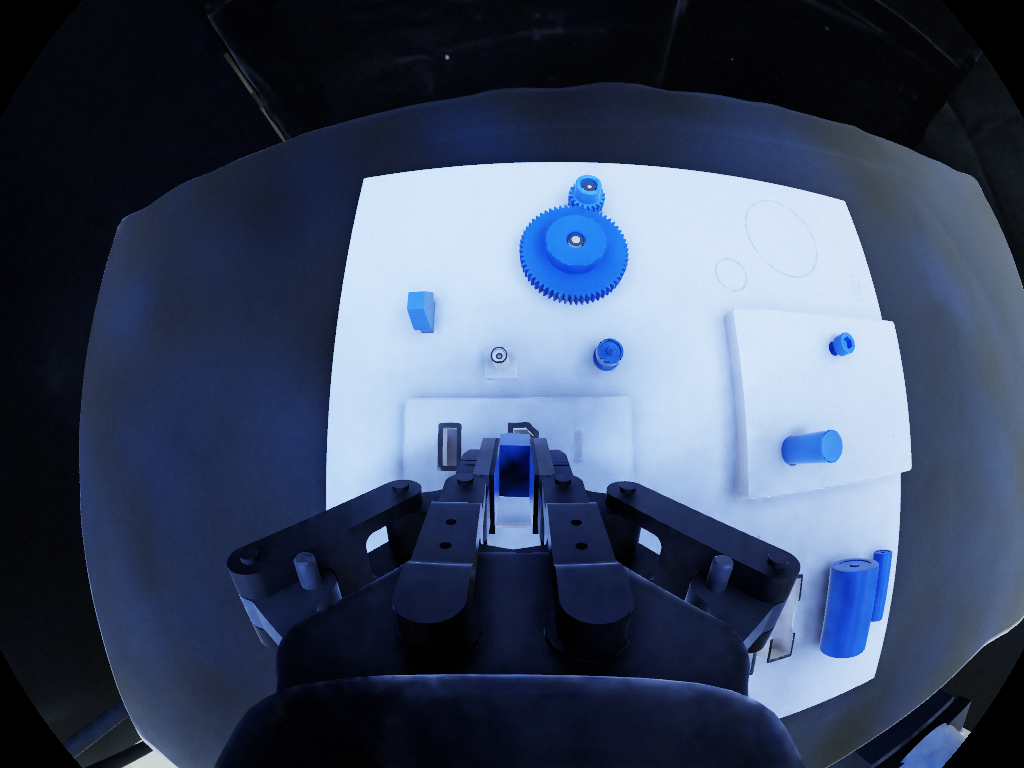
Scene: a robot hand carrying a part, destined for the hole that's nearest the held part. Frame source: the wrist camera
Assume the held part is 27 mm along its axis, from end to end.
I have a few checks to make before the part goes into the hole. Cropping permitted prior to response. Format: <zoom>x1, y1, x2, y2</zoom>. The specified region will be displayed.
<zoom>470, 390, 570, 490</zoom>
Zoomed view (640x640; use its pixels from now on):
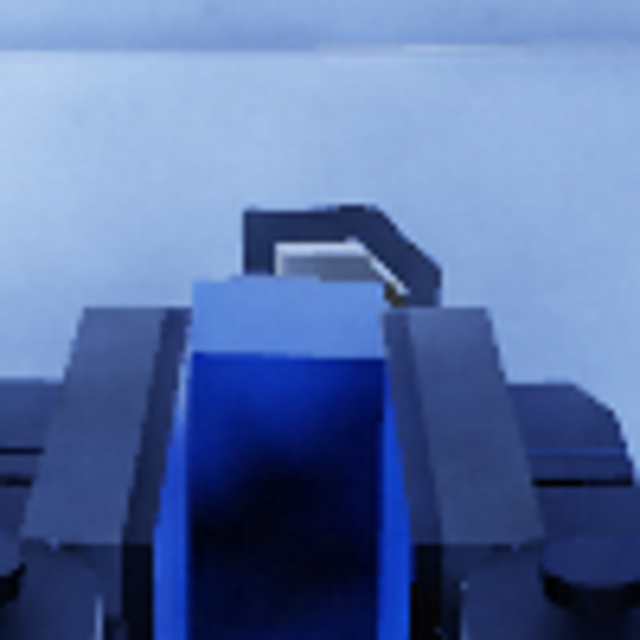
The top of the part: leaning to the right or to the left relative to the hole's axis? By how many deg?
Right, 3 degrees
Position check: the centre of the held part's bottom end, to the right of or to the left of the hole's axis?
Left
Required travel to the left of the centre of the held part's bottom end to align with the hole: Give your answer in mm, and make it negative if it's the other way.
-3
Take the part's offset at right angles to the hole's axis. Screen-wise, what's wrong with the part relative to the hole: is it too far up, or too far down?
It's too far down on the screen.
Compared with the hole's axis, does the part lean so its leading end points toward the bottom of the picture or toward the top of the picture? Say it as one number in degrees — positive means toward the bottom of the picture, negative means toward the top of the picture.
-19
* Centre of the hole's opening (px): (337, 361)
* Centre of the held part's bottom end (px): (282, 389)
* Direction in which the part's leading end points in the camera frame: [0.00, -0.13, 0.99]
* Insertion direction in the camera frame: [0.06, 0.19, 0.98]
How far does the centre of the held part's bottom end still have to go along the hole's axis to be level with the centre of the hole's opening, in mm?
Hard to tell when looking along the axis: about 16 to 37 mm. A side view would help.
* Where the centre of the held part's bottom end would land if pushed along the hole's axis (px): (296, 396)
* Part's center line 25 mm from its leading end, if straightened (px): (259, 379)
